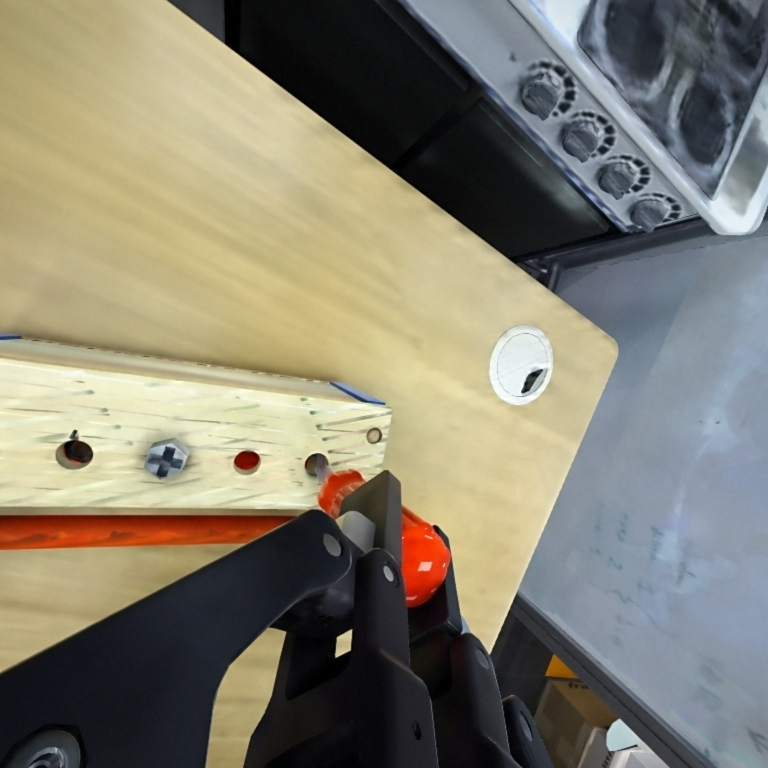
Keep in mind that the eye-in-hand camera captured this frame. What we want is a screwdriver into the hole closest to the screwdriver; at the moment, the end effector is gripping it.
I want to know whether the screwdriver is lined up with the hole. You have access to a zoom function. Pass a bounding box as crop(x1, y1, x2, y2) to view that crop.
crop(250, 420, 350, 520)
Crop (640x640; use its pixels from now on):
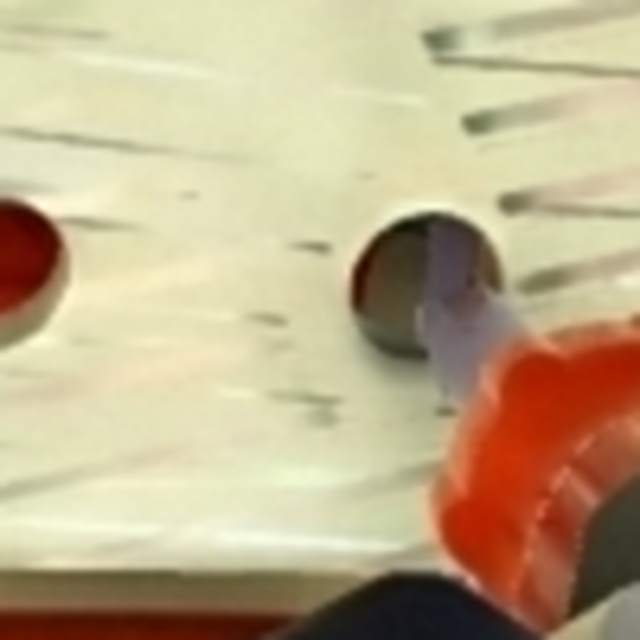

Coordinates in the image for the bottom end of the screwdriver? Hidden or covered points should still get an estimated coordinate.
(443, 314)

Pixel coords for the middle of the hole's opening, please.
(426, 286)

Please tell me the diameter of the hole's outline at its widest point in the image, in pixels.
157

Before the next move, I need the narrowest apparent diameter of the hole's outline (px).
140

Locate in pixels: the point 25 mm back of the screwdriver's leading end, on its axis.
(503, 377)

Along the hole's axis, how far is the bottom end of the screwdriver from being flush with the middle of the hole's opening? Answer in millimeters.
1.4 mm

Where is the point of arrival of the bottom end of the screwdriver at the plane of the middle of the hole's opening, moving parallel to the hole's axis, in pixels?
(440, 309)

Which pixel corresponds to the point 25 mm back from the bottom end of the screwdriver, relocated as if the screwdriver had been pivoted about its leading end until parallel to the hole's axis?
(506, 414)

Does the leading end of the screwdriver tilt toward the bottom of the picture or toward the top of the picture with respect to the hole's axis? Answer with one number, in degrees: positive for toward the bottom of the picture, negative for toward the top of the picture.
8

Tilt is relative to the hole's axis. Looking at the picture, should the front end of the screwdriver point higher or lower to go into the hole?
higher

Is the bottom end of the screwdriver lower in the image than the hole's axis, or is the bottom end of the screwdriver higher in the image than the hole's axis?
Lower
